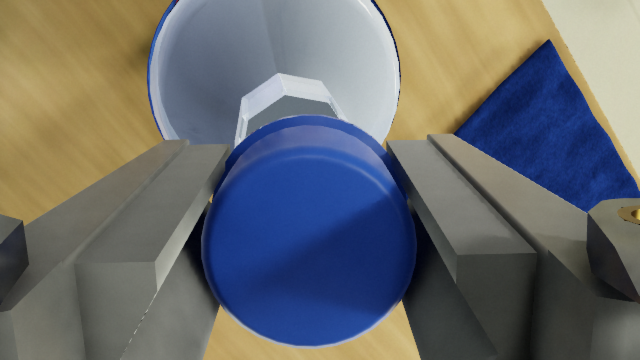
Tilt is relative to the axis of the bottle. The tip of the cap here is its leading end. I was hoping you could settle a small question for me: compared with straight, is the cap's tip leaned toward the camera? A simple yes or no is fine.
No
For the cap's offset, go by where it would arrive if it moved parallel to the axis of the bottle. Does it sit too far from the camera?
Yes.
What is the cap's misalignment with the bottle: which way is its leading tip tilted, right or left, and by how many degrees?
Right, 4.6 degrees
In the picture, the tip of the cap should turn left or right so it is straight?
left
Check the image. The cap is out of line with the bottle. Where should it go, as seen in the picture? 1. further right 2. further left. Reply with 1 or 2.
1
